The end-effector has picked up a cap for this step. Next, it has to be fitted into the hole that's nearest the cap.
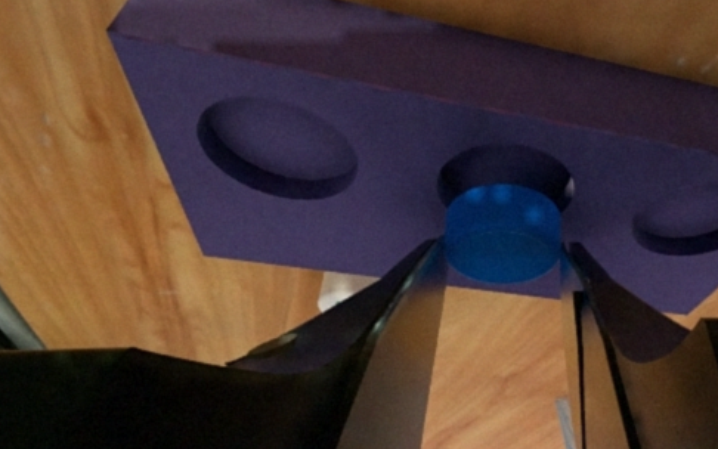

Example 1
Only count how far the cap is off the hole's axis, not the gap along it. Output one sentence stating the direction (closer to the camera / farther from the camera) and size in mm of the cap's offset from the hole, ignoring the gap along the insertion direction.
The cap is 4.9 mm farther from the camera.

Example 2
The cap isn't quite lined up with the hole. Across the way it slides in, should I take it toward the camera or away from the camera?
toward

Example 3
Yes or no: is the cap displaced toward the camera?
No
